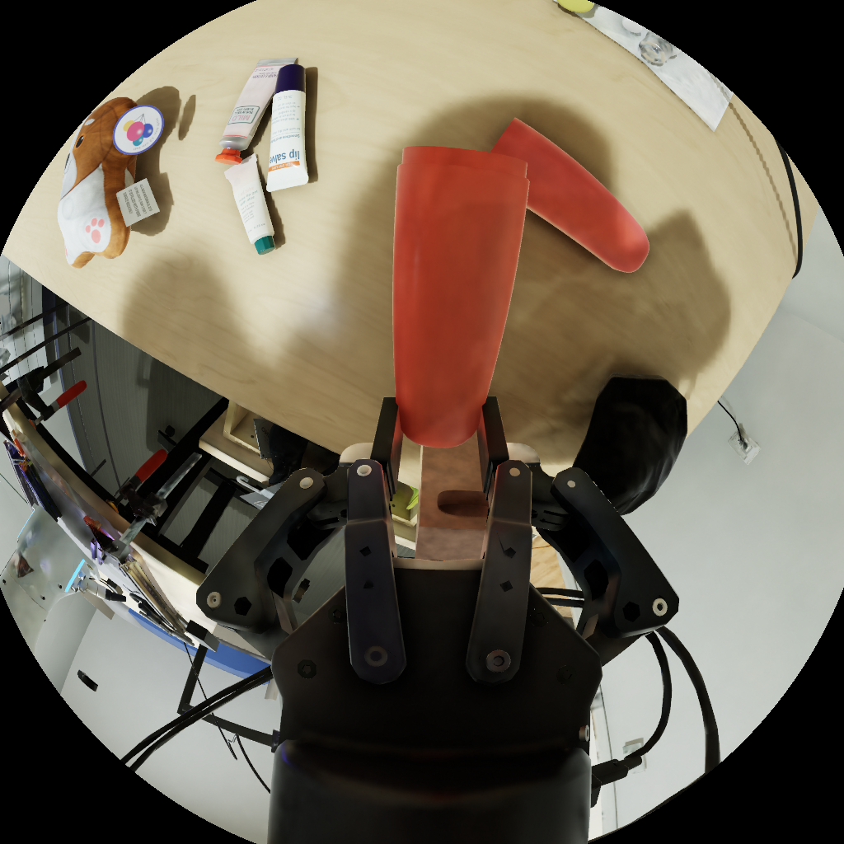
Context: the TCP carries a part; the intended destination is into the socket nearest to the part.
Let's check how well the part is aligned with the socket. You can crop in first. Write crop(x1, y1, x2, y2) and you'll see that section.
crop(230, 170, 730, 670)
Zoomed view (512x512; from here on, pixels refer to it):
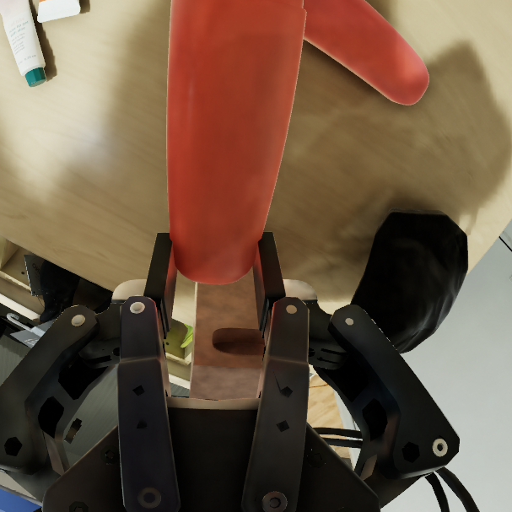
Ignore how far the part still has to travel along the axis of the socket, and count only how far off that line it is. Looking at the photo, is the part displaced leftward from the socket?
Yes
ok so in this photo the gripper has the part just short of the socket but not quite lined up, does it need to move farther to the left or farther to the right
farther to the right
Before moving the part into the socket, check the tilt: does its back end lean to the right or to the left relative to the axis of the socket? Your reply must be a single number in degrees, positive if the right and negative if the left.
0
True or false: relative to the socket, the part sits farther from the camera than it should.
True
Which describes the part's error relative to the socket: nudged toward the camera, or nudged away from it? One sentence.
It's nudged away from the camera.
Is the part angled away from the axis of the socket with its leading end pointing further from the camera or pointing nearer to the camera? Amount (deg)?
further, 4 degrees
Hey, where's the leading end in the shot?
(210, 278)
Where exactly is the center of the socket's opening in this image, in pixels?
(247, 341)
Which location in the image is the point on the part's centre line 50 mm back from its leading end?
(222, 175)
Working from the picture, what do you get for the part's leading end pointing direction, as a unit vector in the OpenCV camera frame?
[-0.06, 0.80, 0.60]
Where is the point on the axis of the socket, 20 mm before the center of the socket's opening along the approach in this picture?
(255, 311)
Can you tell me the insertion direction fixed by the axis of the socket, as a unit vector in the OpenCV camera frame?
[-0.09, 0.83, 0.54]
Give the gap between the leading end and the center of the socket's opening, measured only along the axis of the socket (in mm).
27.9 mm
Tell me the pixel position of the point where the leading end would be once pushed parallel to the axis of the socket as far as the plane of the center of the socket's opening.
(204, 322)
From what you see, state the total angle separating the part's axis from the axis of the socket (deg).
4 degrees
